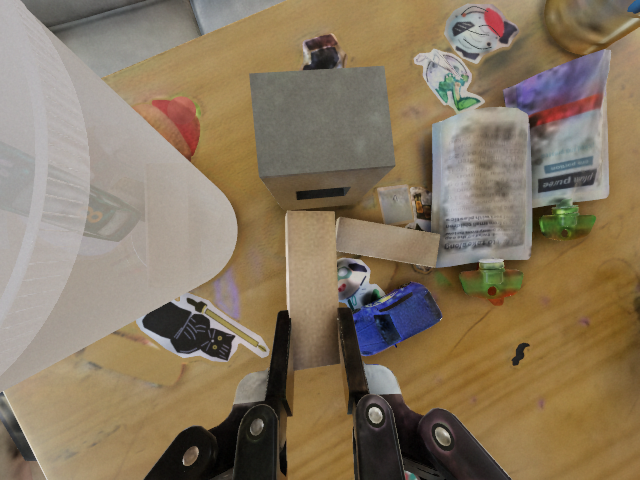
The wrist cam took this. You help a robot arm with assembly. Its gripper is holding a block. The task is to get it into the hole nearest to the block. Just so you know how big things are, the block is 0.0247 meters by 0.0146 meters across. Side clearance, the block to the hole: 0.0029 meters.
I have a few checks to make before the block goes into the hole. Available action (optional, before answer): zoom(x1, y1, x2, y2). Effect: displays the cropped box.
zoom(170, 110, 470, 410)
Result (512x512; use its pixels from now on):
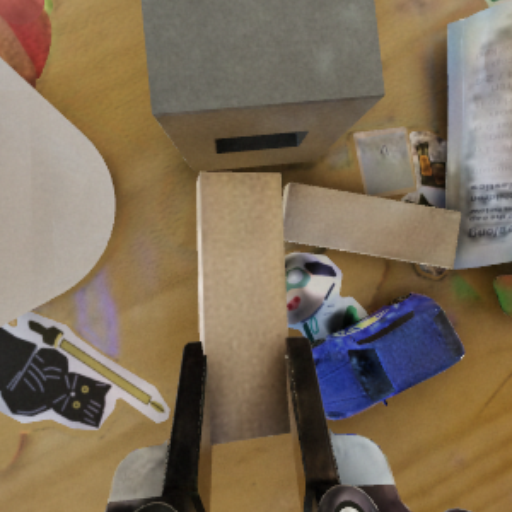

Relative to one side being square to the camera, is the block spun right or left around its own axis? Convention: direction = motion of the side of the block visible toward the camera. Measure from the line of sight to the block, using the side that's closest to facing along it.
right

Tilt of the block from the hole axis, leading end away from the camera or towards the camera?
away

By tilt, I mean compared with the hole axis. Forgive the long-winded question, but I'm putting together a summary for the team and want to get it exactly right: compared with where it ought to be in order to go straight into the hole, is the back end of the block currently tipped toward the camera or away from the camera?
Toward

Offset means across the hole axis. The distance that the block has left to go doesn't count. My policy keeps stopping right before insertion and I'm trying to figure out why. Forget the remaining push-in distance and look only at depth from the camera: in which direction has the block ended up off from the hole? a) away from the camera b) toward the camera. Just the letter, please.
b

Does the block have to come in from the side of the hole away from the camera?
No

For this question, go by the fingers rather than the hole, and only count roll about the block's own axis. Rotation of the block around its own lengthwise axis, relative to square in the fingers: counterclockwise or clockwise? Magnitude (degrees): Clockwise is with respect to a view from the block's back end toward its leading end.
clockwise, 12°

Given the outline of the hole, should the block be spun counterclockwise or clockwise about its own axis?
counterclockwise

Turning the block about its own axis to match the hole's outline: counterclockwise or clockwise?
counterclockwise

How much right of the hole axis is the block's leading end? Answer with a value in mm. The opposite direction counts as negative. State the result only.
-8

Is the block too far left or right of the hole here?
left

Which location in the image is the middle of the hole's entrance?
(259, 143)

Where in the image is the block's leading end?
(237, 177)

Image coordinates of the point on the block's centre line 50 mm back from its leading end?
(242, 340)

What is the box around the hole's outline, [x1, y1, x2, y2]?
[212, 130, 309, 153]

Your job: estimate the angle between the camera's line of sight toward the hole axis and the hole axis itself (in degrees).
76°

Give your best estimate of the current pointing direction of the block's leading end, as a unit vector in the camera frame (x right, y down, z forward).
[-0.04, -1.00, 0.09]

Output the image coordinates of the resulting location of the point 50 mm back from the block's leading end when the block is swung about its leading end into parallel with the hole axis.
(253, 336)

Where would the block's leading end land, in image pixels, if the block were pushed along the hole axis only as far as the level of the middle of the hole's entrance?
(233, 139)
